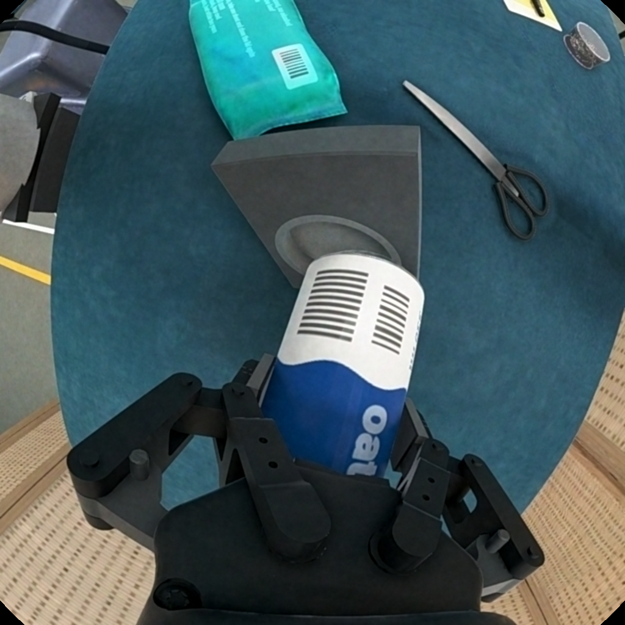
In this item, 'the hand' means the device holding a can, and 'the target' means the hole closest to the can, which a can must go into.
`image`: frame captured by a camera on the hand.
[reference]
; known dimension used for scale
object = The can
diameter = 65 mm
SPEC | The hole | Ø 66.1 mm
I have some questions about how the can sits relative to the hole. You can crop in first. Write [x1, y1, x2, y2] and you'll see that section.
[140, 130, 510, 500]
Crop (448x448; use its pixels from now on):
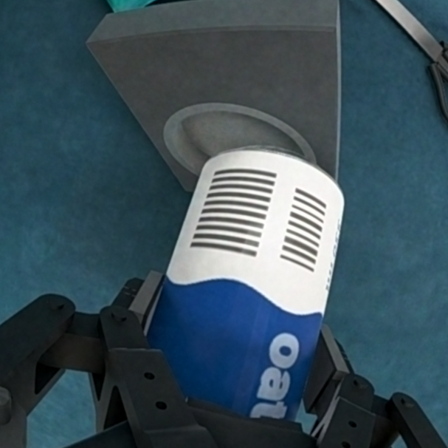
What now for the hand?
Move the can 0.0195 m left and 0.0041 m away from the camera. Then guide it straight in.
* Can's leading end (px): (275, 177)
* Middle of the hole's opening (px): (238, 156)
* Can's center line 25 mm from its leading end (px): (263, 227)
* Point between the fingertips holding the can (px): (233, 319)
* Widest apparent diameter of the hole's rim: 138 px
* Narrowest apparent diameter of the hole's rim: 72 px
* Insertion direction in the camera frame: [0.28, -0.90, 0.34]
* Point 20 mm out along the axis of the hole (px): (227, 192)
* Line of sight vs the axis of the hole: 59°
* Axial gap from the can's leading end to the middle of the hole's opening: 0.0085 m
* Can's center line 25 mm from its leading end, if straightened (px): (263, 227)
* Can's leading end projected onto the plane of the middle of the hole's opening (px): (278, 162)
